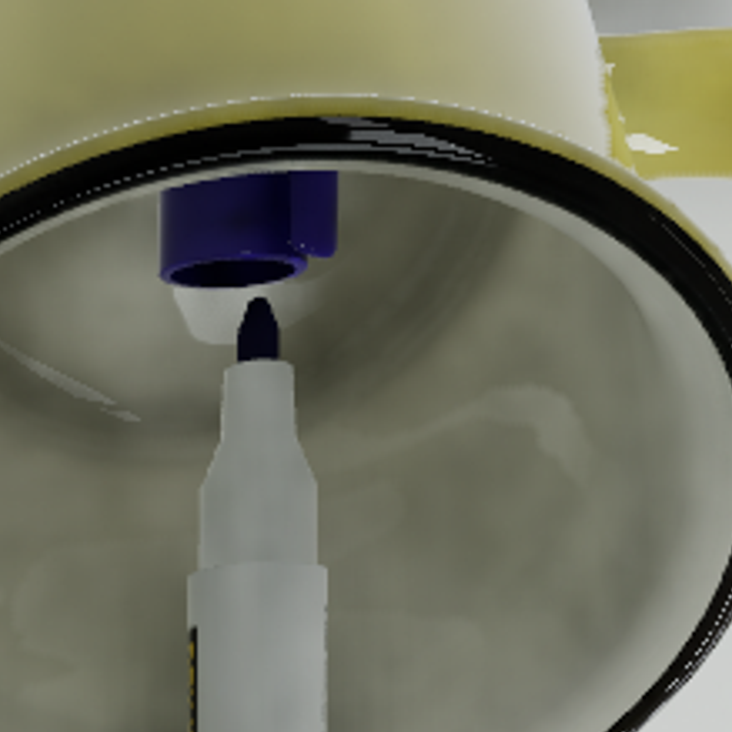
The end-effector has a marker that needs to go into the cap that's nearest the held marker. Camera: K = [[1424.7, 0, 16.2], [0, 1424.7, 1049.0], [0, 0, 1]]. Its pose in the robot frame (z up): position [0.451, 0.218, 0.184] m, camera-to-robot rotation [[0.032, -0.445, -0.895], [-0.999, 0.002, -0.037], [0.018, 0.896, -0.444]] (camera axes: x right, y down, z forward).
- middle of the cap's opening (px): (232, 273)
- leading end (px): (258, 296)
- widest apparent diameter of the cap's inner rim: 126 px
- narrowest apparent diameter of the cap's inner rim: 28 px
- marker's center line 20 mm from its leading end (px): (257, 493)
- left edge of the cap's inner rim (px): (169, 277)
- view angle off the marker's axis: 70°
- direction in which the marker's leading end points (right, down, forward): [-0.02, -0.99, -0.13]
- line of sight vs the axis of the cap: 79°
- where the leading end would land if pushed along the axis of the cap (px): (259, 271)
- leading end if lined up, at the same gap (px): (232, 298)
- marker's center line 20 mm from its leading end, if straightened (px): (253, 498)
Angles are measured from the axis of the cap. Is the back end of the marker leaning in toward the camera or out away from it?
toward
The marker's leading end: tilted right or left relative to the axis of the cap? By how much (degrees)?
1° left
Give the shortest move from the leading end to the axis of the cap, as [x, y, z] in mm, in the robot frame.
[-0.7, 2.7, -0.5]
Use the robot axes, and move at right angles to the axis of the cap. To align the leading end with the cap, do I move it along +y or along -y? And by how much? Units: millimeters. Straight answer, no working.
2.7 mm +y
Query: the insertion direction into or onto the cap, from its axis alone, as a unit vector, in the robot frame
[0.68, 0.03, -0.73]
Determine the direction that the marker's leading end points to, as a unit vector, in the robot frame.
[0.56, 0.02, -0.83]
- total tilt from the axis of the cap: 9°
